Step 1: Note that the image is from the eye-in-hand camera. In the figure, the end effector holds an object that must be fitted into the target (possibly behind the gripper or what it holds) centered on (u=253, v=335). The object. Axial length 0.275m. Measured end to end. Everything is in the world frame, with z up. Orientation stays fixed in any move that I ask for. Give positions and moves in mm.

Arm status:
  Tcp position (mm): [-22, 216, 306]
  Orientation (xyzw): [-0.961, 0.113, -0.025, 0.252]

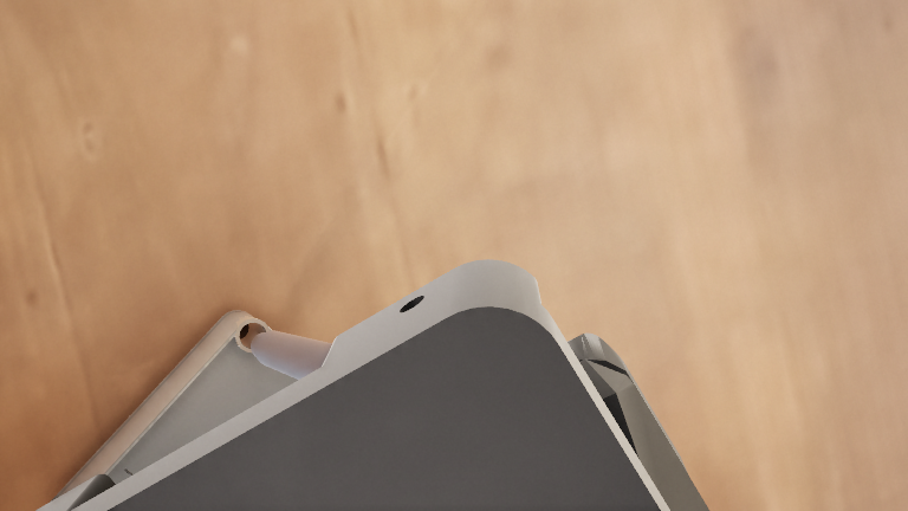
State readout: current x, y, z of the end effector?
[-22, 216, 306]

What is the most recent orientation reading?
[-0.961, 0.113, -0.025, 0.252]
